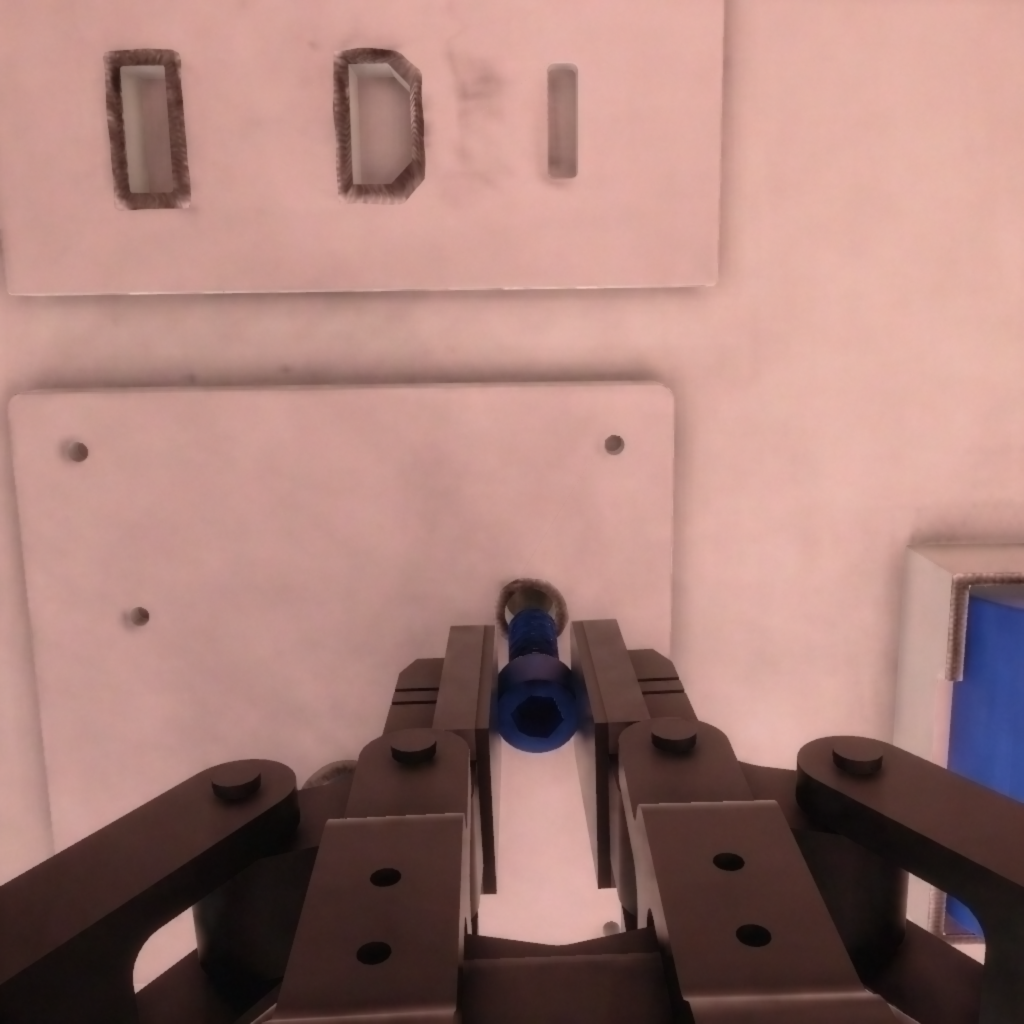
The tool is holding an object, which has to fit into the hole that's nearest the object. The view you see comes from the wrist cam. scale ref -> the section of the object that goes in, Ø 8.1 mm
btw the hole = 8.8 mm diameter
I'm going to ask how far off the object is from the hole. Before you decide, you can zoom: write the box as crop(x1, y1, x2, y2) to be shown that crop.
crop(450, 570, 620, 740)
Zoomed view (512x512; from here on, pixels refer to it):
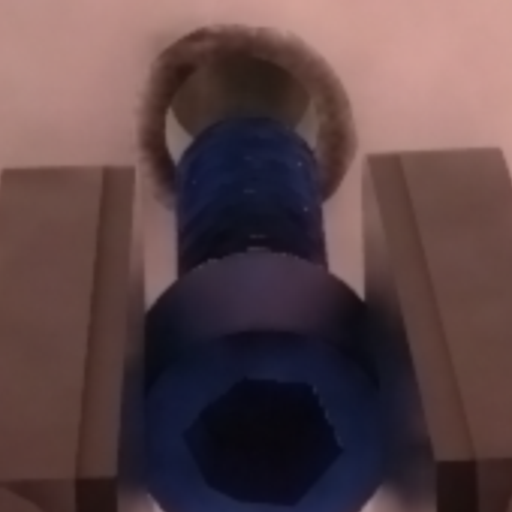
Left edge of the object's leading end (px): (174,181)
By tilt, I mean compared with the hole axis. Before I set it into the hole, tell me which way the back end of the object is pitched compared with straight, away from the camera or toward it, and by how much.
Away from the camera by 10°
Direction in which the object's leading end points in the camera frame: [-0.01, -0.35, 0.93]
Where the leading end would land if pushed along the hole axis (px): (245,163)
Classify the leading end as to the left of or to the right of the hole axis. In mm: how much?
Right, 0.1 mm
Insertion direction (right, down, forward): [0.00, -0.19, 0.98]
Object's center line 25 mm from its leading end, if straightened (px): (256,332)
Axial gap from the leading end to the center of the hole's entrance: 2.6 mm
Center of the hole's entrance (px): (242,130)
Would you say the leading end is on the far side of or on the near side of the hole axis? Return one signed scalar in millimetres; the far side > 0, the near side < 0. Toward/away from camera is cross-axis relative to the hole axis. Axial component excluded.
2.0
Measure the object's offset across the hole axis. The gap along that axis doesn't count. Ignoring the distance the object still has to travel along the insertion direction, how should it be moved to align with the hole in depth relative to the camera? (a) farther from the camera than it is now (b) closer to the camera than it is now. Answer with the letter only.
b
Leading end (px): (246,176)
